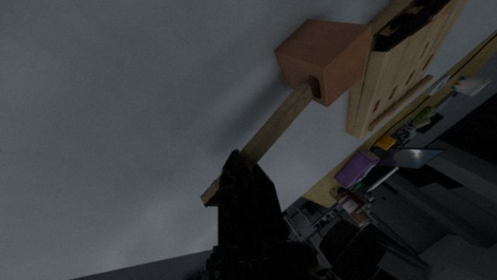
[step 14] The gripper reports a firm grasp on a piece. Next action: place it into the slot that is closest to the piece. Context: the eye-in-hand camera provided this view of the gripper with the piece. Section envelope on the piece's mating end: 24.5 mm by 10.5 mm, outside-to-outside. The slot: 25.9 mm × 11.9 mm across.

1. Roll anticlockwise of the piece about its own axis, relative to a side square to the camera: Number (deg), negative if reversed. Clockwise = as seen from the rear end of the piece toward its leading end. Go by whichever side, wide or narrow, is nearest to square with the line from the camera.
32
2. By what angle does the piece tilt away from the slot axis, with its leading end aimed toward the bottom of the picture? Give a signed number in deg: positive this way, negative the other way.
-7
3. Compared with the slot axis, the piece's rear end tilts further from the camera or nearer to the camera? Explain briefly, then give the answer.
If it were straight, the piece would be seen about 66° from end-on
It's seen about 64° from end-on
Its rear end leans 66 - 64 = 2° nearer to the camera, so its leading end points further from the camera
=> Nearer
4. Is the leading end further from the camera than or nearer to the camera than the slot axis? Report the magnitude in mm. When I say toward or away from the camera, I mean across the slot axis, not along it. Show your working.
Leading end at [307, 90], slot at [314, 87]
Gap along the axis ≈ 1.2 mm
Pushed straight in, it lands at [308, 89]
Its miss has a component of 5.9 px further from the camera
Scale that way ≈ 0.55 px/mm
Offset = 5.9 / 0.55 = 10.7 mm
=> Further, 10.7 mm
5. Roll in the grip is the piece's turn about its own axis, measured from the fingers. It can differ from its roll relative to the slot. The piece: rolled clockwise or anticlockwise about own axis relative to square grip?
Clockwise
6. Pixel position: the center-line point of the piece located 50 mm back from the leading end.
[272, 130]
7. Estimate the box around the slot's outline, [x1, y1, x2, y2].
[308, 75, 321, 99]
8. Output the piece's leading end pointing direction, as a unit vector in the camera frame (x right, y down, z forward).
[0.66, -0.75, -0.02]
